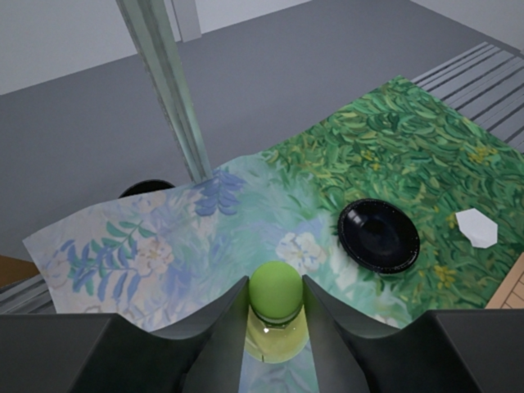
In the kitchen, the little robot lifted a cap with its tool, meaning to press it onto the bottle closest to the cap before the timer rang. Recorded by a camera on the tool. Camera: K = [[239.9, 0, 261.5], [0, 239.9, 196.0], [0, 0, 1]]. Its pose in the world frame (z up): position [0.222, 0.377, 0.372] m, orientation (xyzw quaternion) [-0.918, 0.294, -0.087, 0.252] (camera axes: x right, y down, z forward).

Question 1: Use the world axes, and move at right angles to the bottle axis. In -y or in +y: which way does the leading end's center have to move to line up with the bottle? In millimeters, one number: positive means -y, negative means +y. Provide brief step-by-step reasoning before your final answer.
Move right ≈ 0.5 mm, along [0.81, -0.58, 0.00]
Move down in the image ≈ 4.9 mm, along [-0.58, -0.81, 0.00]
y: 0.5 × -0.58 + 4.9 × -0.81 = -4.3 mm
Answer: +4.3

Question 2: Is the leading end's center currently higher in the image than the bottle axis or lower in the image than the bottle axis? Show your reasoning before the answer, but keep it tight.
Leading end at (276, 294), bottle at (276, 305)
Gap along the axis ≈ 8.2 mm
Pushed straight on, it lands at (275, 296)
Its miss has a component of 8.6 px up in the image
Scale that way ≈ 1.75 px/mm
Offset = 8.6 / 1.75 = 4.9 mm
Answer: Higher

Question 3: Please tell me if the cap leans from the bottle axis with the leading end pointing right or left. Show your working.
Leading end at (276, 294)
10 mm back along its center line: (276, 291)
If it were straight, that would be at (277, 291)
The difference has a component of 1.4 px left
At about 1.79 px/mm, that's 1.4 / 1.79 = 0.8 mm
Its tail end leans asin(0.8 / 10) = 5° that way, so its leading end points right
Answer: Right

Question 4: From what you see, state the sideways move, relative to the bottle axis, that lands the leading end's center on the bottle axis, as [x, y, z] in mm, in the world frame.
[-2.5, -4.3, 0.0]

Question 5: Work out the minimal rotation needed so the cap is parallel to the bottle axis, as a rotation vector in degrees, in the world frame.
[3, 3, 0]

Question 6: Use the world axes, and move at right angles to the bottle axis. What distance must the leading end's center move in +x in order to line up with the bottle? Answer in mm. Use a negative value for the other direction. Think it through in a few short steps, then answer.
Move right ≈ 0.5 mm, along [0.81, -0.58, 0.00]
Move down in the image ≈ 4.9 mm, along [-0.58, -0.81, 0.00]
x: 0.5 × 0.81 + 4.9 × -0.58 = -2.4 mm
Answer: -2.4

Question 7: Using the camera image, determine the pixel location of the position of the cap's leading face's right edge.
(304, 294)

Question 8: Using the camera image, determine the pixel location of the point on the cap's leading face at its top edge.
(275, 266)

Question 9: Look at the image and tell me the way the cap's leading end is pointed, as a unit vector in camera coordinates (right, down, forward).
[0.07, 0.53, 0.85]

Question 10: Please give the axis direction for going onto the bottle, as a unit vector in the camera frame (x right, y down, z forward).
[-0.01, 0.51, 0.86]

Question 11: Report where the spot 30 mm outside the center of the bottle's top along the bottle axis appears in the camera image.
(280, 298)

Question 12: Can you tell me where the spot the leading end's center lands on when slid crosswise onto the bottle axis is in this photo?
(277, 303)
